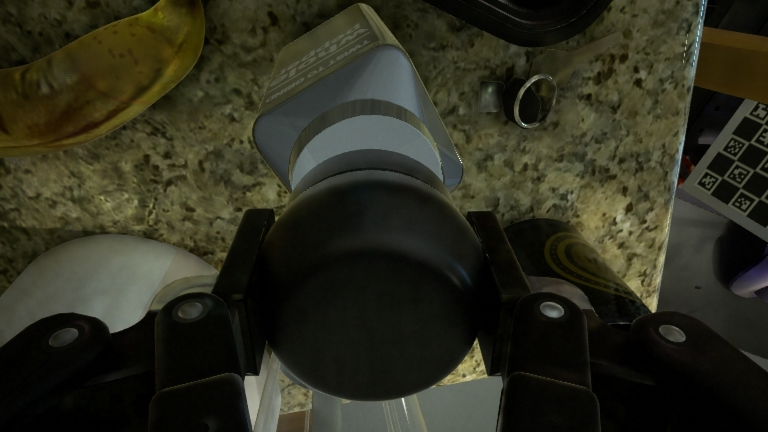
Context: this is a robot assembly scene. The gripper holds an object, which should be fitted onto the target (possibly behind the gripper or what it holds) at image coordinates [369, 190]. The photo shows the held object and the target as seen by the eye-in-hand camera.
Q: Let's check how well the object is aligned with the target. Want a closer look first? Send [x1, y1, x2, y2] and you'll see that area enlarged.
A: [200, 30, 520, 350]
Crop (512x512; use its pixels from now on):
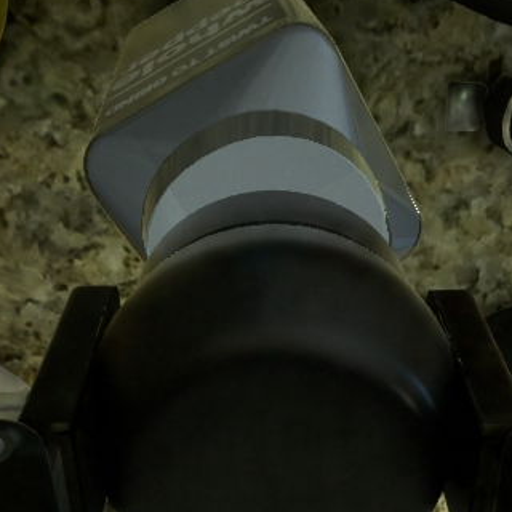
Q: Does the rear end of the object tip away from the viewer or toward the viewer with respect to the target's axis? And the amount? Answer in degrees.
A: 0°
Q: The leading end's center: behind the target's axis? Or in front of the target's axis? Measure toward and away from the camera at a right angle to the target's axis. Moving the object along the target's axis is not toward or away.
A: Behind
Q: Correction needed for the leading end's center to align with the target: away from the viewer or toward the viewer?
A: Toward
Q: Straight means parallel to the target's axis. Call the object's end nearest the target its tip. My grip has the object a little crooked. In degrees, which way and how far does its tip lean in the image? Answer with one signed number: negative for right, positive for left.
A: -4°
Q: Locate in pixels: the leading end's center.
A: (273, 317)
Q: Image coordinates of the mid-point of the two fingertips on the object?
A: (273, 326)
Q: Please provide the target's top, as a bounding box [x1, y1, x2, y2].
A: [144, 135, 392, 362]
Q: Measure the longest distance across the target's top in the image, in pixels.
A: 249 px
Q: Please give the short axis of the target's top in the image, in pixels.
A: 224 px
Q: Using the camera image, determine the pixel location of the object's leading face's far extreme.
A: (293, 425)
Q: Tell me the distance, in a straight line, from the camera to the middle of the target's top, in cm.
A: 13.9 cm
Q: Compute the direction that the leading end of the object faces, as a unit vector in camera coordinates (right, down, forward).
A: [-0.04, -0.48, 0.88]
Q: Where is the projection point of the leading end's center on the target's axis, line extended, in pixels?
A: (271, 262)
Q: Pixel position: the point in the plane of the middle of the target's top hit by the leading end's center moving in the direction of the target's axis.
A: (271, 309)
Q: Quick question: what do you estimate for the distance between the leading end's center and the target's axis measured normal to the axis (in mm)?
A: 10 mm
